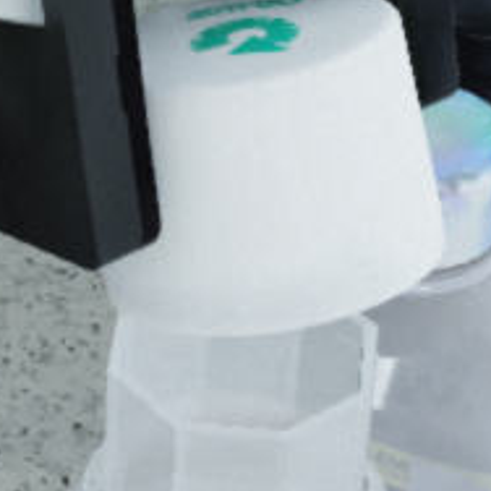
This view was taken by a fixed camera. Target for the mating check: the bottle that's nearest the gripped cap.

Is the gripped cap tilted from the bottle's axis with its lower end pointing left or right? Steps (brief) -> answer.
Lower end at (274, 264)
20 mm back along its center line: (240, 68)
If it were straight, that would be at (288, 90)
The difference has a component of 50.7 px left
At about 10.93 px/mm, that's 50.7 / 10.93 = 4.6 mm
Its top leans asin(4.6 / 20) = 13° that way, so its lower end points right
So: Right
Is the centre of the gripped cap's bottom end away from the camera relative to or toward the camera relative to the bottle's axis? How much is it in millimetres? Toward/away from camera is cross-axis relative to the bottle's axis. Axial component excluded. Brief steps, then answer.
Lower end at (274, 264), bottle at (244, 348)
Gap along the axis ≈ 10.4 mm
Pushed straight on, it lands at (268, 346)
Its miss has a component of 3.3 px away from the camera
Scale that way ≈ 6.52 px/mm
Offset = 3.3 / 6.52 = 0.5 mm
So: Away, 0.5 mm
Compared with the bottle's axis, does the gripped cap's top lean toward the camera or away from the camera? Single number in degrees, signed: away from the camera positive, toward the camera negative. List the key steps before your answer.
If it were straight, the gripped cap would be seen about 52° from end-on
It's seen about 67° from end-on
Its top leans 67 - 52 = 15° away from the camera, so its lower end points toward the camera
So: 15
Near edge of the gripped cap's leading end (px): (259, 339)
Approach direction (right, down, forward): [-0.03, 0.77, 0.63]
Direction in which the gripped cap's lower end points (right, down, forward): [0.18, 0.90, 0.40]
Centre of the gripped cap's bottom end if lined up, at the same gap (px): (250, 265)
